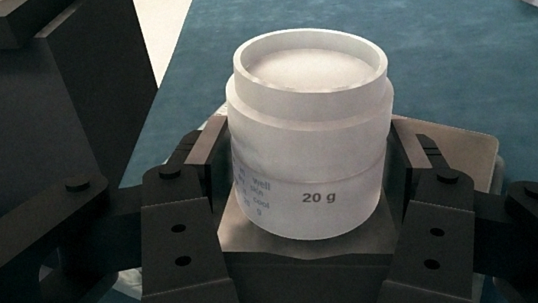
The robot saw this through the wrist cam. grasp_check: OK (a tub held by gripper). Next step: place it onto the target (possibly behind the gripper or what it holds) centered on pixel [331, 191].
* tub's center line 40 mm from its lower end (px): (310, 83)
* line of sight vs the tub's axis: 50.0°
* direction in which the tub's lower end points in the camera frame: [-0.03, 0.89, 0.46]
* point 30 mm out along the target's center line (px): (327, 123)
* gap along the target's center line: 6.4 mm
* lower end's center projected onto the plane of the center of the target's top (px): (309, 203)
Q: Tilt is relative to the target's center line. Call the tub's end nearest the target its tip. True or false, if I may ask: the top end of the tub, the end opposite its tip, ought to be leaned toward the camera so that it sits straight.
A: True
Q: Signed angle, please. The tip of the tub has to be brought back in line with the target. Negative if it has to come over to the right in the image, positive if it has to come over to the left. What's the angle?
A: -5.2°
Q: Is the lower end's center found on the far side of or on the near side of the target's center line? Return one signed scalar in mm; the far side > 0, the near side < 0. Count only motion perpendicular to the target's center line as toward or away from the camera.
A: -5.0
